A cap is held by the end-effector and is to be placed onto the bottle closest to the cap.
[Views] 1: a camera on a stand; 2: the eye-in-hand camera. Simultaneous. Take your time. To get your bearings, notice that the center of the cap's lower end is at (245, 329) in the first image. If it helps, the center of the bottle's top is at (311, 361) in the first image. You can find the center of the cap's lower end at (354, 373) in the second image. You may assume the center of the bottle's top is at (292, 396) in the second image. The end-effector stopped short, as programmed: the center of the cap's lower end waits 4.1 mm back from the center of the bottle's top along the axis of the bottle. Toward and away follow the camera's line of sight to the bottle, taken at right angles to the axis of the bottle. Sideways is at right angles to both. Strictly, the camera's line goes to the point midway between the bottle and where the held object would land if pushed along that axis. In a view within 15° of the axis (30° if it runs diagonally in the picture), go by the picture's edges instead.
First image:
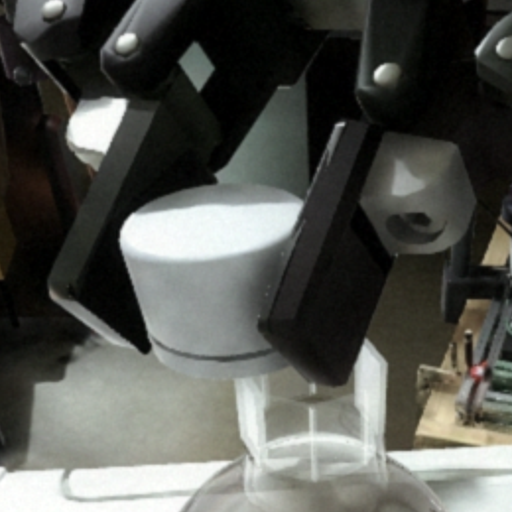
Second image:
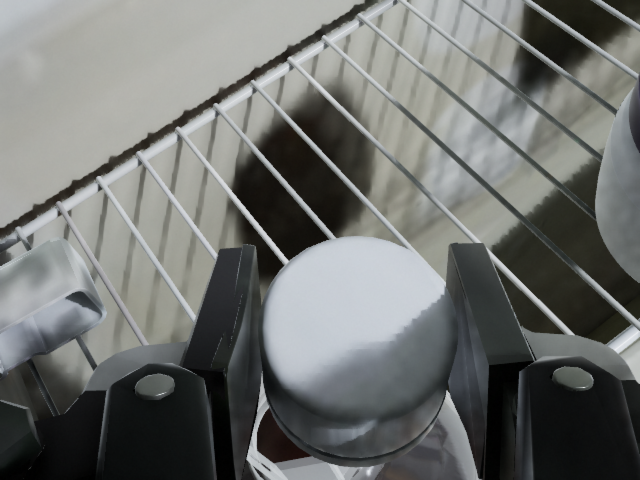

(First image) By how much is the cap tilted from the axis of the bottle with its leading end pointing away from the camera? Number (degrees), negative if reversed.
-3
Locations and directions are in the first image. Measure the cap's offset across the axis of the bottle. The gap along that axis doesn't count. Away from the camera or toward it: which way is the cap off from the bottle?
away
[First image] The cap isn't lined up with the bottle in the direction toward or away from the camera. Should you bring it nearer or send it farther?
Nearer
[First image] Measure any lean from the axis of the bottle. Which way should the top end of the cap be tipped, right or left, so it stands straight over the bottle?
It should be tipped right.
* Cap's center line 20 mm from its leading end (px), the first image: (221, 221)
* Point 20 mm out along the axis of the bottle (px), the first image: (307, 260)
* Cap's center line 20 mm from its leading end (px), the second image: (353, 322)
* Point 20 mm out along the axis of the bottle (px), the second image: (267, 353)
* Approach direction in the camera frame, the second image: [0.17, 0.51, 0.84]
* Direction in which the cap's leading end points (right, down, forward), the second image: [0.05, 0.53, 0.85]
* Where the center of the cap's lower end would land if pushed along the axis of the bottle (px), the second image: (357, 382)
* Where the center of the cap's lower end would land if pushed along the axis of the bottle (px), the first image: (247, 348)
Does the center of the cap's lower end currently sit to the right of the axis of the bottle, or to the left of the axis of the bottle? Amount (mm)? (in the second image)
Right, 11.4 mm
